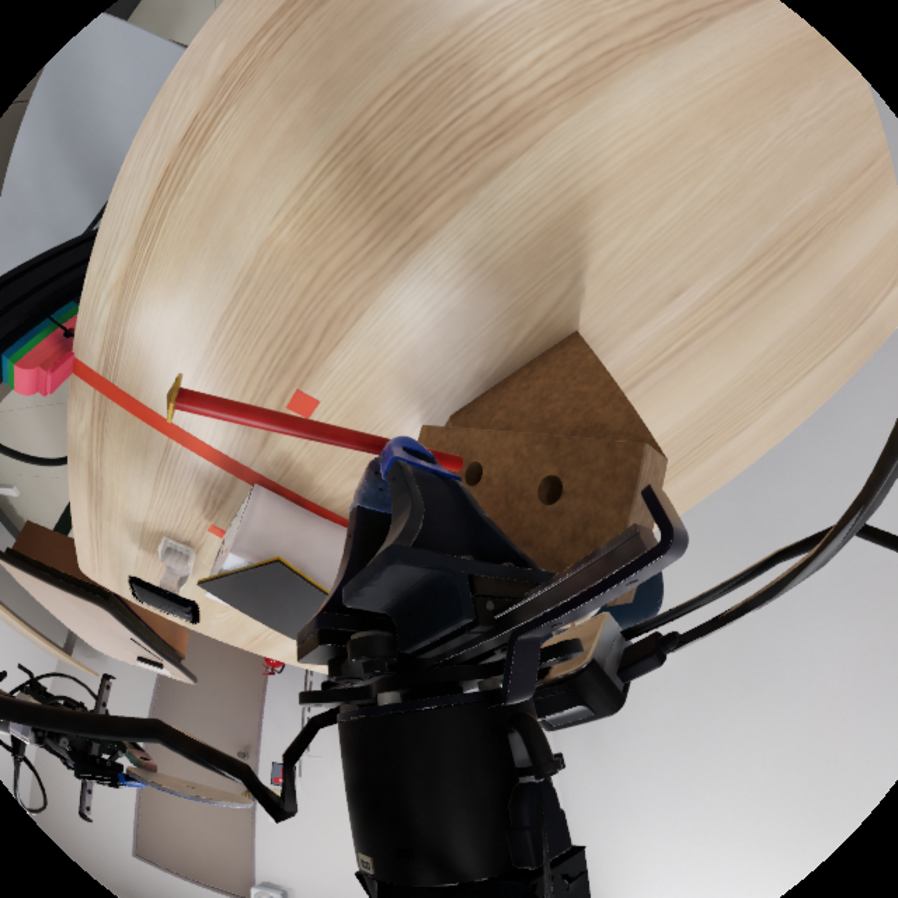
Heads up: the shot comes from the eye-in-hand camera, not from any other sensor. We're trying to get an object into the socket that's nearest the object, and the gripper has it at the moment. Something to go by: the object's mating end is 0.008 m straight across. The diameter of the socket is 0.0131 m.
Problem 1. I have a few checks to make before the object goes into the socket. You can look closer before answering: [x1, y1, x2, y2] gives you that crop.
[390, 410, 540, 560]
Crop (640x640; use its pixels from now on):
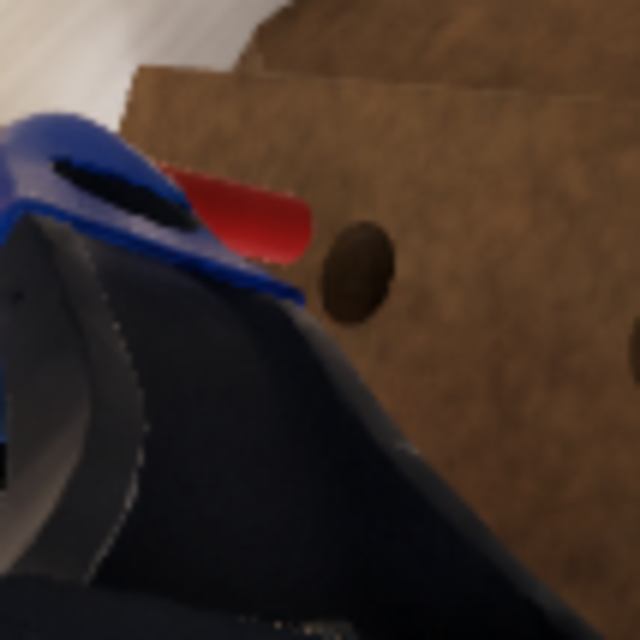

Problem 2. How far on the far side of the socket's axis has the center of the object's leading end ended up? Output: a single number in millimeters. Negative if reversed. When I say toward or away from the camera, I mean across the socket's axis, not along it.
-2

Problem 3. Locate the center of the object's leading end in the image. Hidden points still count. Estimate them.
[303, 233]

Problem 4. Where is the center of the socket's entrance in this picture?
[356, 273]

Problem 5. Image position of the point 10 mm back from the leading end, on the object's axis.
[237, 218]

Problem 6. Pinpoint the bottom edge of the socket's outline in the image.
[340, 325]

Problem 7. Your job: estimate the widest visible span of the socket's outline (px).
108 px

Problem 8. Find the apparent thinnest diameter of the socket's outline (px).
71 px

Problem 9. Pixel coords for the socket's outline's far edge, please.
[323, 262]

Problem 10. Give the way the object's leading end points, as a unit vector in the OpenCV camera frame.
[0.76, 0.19, 0.62]

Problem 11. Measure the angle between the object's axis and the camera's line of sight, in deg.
50°

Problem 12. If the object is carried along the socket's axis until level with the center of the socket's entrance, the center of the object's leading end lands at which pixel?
[374, 255]

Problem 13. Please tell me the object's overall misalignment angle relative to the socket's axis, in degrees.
4°
